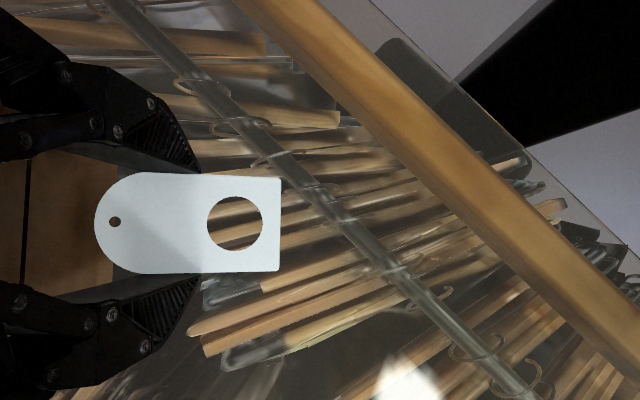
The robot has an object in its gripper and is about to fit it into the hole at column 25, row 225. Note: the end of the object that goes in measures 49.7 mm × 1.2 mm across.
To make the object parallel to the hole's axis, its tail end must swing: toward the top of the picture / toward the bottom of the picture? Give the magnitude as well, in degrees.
Up, 0.2°
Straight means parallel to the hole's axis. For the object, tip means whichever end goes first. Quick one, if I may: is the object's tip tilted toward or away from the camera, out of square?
Toward
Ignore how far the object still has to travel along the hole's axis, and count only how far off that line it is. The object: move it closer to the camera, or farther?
Closer
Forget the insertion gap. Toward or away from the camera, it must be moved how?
Toward the camera
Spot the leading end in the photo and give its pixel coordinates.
(94, 221)
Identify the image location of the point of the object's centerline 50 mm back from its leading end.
(205, 223)
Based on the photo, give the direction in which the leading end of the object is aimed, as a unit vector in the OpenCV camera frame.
[-0.96, -0.03, -0.29]
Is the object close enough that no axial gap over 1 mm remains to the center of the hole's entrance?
No
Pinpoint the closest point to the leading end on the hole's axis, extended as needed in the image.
(49, 225)
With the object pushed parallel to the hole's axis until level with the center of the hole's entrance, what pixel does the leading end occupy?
(75, 221)
